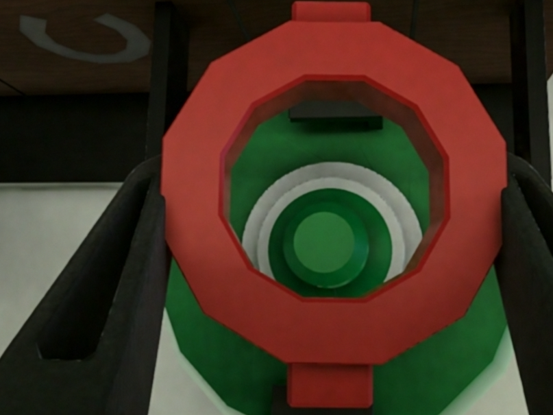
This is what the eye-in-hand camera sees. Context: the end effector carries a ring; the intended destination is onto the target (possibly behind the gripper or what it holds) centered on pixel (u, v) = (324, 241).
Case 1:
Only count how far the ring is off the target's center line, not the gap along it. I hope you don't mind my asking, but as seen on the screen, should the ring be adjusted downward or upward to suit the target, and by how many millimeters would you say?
Downward, 6.7 mm
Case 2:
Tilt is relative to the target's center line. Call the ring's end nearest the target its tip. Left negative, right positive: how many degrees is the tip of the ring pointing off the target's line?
-8°
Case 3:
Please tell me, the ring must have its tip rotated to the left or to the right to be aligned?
To the right.
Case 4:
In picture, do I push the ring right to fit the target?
No
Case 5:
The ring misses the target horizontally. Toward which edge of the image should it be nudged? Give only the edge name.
left
